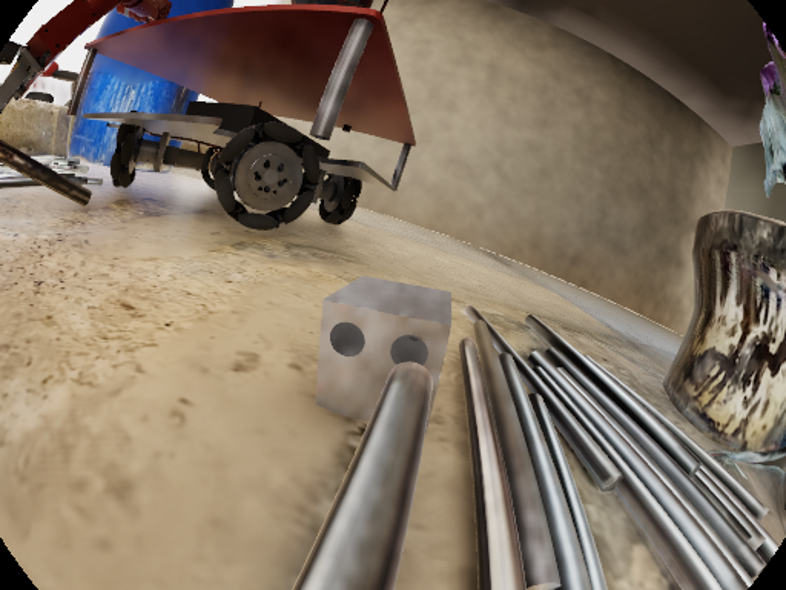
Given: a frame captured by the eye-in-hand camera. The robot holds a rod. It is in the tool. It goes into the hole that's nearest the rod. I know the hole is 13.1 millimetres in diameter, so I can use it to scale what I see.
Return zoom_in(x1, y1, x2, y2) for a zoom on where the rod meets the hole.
zoom_in(340, 310, 510, 480)
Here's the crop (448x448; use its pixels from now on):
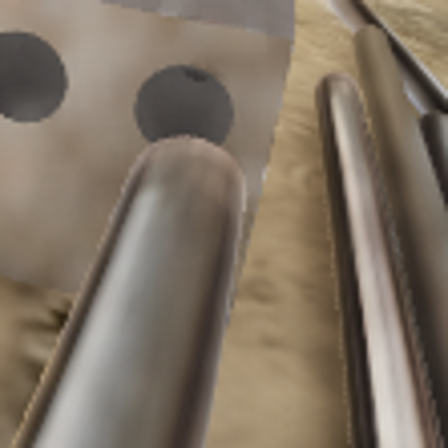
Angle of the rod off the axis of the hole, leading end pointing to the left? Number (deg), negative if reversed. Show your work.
Leading end at (188, 185)
20 mm back along its center line: (156, 299)
If it were straight, that would be at (159, 293)
The difference has a component of 1.2 px to the left
At about 11.92 px/mm, that's 1.2 / 11.92 = 0.1 mm
Its back end leans asin(0.1 / 20) = 0° that way
Final answer: 0
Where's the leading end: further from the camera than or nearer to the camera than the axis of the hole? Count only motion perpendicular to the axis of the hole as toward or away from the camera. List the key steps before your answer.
Leading end at (188, 185), hole at (183, 112)
Gap along the axis ≈ 23.1 mm
Pushed straight in, it lands at (209, 103)
Its miss has a component of 16.6 px nearer to the camera
Scale that way ≈ 7.07 px/mm
Offset = 16.6 / 7.07 = 2.3 mm
Final answer: nearer
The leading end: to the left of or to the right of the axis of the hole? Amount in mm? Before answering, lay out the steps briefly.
Leading end at (188, 185), hole at (183, 112)
Gap along the axis ≈ 23.1 mm
Pushed straight in, it lands at (209, 103)
Its miss has a component of 22.4 px to the right
Scale that way ≈ 7.64 px/mm
Offset = 22.4 / 7.64 = 2.9 mm
Final answer: 2.9 mm right
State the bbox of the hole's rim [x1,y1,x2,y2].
[134, 65, 234, 158]
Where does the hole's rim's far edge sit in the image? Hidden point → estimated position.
(171, 156)
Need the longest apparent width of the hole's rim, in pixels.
100
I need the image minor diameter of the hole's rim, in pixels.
91
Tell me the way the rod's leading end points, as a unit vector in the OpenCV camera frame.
[0.19, -0.24, 0.95]
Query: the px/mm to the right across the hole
7.6
